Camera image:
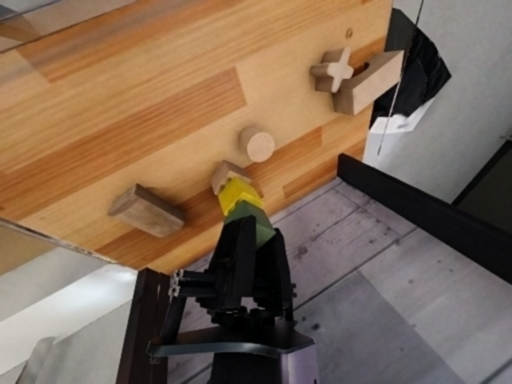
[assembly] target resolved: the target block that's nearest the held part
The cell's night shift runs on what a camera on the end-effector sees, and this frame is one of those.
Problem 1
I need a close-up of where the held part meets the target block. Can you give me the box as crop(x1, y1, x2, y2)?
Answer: crop(190, 150, 290, 250)
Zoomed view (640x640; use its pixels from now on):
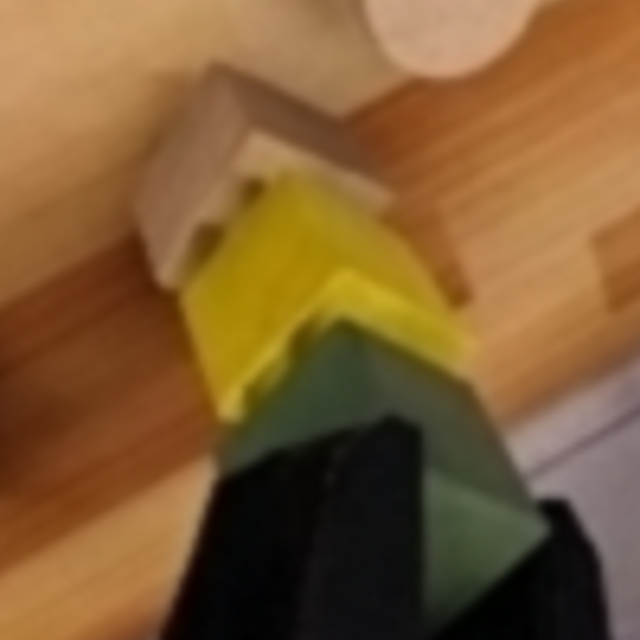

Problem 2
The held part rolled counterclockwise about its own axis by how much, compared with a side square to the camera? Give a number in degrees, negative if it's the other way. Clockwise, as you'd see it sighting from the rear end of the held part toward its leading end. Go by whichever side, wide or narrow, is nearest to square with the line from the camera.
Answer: 34

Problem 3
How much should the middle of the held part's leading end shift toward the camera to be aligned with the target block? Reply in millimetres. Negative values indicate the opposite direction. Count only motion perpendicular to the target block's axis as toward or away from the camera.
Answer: 1.9

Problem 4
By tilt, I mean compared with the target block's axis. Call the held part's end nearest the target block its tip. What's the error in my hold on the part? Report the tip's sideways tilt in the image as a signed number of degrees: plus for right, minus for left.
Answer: 5°

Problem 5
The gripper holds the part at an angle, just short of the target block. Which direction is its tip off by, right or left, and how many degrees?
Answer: Right, 5 degrees
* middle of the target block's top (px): (353, 380)
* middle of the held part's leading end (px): (345, 416)
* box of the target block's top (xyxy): [215, 268, 479, 474]
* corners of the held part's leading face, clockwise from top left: (342, 309), (475, 383), (348, 507), (206, 452)
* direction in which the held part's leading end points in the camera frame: [-0.31, -0.58, 0.76]
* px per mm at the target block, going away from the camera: 4.9
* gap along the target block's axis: 3.7 mm
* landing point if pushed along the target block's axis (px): (336, 399)
